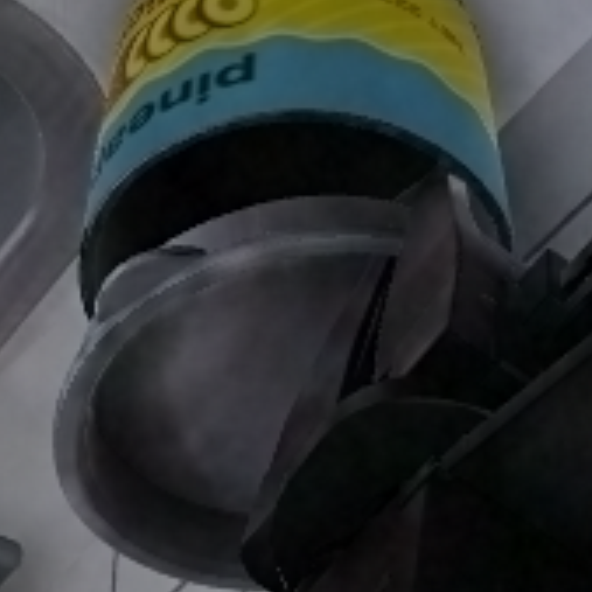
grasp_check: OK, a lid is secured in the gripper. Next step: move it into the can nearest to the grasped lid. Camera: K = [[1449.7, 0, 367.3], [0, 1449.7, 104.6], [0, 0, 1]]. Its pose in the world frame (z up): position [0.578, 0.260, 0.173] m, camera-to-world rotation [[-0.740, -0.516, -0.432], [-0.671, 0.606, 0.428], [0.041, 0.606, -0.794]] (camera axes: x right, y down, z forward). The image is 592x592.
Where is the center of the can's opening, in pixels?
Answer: (299, 284)
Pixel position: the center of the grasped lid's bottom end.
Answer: (299, 365)
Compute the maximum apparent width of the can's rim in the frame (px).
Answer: 411 px
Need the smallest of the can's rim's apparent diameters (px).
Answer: 297 px
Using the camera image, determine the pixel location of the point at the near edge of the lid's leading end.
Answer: (298, 194)
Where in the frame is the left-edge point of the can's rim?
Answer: (90, 286)
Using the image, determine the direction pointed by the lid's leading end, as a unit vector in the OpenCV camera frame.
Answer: [-0.19, -0.57, 0.80]
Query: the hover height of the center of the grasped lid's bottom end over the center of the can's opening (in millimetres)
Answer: 18.8 mm
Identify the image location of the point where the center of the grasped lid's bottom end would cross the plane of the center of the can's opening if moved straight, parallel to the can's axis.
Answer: (299, 268)
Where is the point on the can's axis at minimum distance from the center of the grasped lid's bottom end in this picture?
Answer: (300, 381)
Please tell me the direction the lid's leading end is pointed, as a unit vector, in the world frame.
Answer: [0.09, 0.12, -0.99]
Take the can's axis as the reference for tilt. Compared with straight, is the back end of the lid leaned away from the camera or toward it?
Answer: Toward the camera
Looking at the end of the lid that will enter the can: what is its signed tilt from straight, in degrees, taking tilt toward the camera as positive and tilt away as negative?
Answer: -2°
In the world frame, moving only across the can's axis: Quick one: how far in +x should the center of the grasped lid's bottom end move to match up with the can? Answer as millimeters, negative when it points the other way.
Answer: -2.1
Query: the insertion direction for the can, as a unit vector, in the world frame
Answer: [0.00, 0.00, -1.00]
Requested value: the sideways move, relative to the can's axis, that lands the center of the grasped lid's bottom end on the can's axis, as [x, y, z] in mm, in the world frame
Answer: [-2.1, 2.4, 0.0]
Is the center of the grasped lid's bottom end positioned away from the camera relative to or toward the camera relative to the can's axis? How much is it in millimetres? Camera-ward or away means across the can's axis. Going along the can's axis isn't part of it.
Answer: toward, 3.2 mm
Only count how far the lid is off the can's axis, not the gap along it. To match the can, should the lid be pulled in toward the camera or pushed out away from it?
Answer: Pushed out
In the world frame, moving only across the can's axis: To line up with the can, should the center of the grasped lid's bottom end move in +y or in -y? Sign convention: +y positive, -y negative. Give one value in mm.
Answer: 2.4
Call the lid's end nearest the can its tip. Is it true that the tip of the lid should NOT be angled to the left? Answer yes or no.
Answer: yes
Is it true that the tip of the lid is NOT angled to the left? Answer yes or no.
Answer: no
